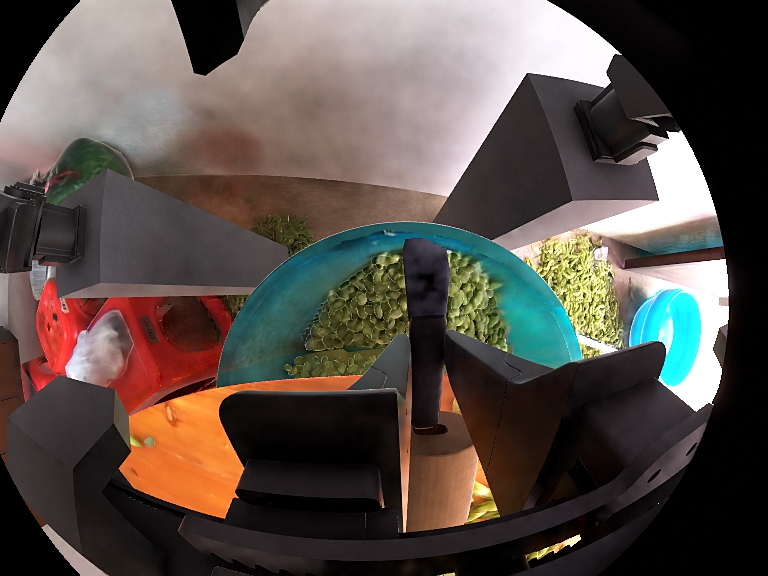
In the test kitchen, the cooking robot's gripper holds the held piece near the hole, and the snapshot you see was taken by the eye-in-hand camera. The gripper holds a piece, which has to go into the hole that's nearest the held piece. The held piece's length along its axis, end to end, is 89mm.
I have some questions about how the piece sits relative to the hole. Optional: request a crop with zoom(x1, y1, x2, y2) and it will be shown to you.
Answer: zoom(370, 310, 510, 450)
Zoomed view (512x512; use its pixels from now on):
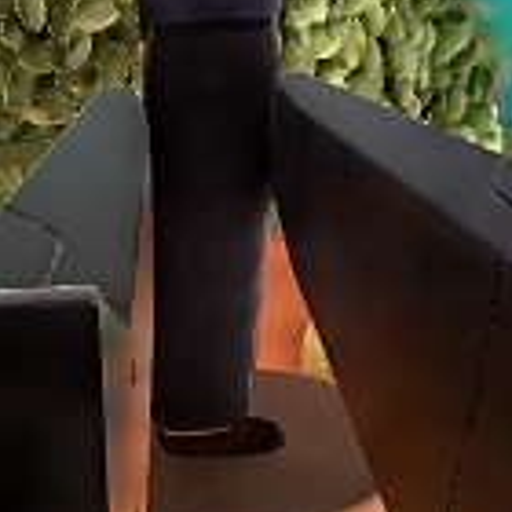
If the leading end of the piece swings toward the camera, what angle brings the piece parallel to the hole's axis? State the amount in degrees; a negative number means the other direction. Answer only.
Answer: 24
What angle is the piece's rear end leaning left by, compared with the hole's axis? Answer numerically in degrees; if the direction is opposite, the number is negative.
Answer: -1
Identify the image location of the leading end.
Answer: [196, 421]
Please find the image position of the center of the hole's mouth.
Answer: [220, 437]
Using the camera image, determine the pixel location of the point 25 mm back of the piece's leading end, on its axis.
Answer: [204, 287]
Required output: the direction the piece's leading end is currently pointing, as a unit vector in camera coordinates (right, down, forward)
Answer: [0.05, 0.91, 0.40]
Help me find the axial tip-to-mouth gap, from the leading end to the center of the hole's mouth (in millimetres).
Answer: 2.5
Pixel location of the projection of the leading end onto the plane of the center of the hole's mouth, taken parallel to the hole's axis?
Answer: [196, 438]
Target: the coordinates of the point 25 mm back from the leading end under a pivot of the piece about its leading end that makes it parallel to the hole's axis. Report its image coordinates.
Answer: [203, 243]
